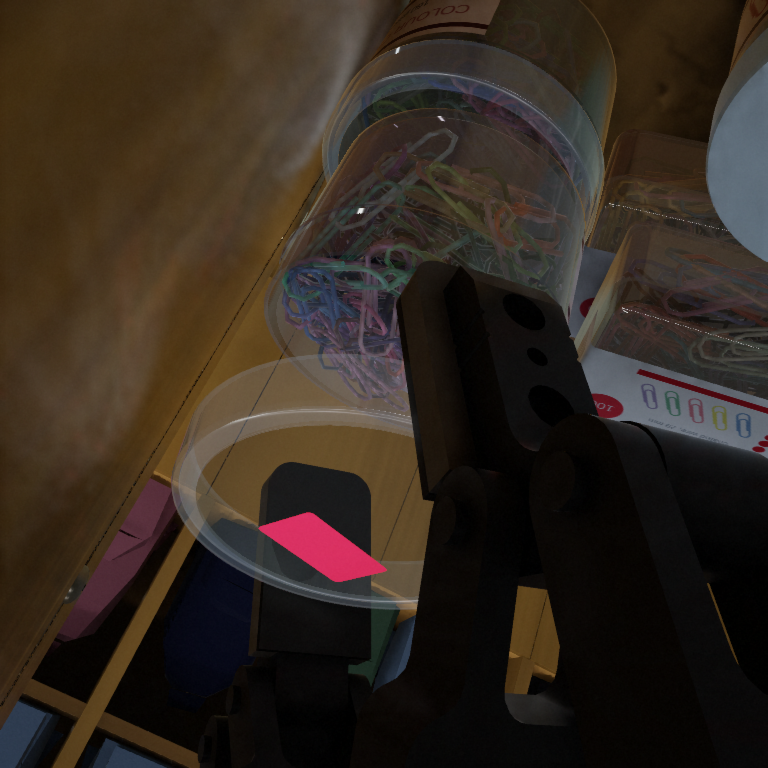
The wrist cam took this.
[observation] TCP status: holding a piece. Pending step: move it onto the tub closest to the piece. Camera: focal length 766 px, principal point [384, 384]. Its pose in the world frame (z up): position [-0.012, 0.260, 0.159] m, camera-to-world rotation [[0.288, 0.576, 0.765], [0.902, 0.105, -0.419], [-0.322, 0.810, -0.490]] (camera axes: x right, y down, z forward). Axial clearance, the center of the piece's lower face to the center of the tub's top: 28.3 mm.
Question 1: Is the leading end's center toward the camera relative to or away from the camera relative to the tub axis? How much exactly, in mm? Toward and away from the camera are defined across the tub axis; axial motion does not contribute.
toward, 6.7 mm

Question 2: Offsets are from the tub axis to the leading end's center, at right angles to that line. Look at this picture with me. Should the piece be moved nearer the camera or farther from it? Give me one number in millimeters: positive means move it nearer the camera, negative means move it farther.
-6.7 mm

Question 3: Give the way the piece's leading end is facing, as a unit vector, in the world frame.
[0.09, -0.25, -0.96]

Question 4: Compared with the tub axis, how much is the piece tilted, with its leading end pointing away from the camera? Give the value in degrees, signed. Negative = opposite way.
+12

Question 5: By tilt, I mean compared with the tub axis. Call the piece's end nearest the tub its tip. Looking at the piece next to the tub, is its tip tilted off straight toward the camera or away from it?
Its tip is tilted off away from the camera.

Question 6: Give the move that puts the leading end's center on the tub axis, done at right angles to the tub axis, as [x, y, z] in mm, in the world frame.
[5.1, -4.7, 0.0]

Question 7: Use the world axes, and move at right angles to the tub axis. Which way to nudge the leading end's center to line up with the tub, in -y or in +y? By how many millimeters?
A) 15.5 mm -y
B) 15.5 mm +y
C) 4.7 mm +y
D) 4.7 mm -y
D

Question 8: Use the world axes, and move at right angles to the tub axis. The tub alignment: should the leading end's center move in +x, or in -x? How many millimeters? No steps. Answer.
+x, 5.1 mm

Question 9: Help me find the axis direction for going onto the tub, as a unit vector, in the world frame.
[0.00, 0.00, -1.00]

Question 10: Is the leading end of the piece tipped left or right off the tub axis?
left

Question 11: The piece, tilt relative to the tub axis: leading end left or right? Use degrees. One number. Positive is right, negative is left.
-10

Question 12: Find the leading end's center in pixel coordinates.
[366, 476]

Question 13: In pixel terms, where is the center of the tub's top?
[401, 358]

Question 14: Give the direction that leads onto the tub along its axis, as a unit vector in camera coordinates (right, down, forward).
[0.32, -0.81, 0.49]

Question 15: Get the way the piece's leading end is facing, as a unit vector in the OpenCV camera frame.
[0.11, -0.75, 0.65]

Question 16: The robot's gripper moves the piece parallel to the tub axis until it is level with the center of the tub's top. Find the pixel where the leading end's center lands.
[417, 343]

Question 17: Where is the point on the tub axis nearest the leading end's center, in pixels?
[351, 486]

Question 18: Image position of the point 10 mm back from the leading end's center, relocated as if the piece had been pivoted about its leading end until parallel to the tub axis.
[345, 530]
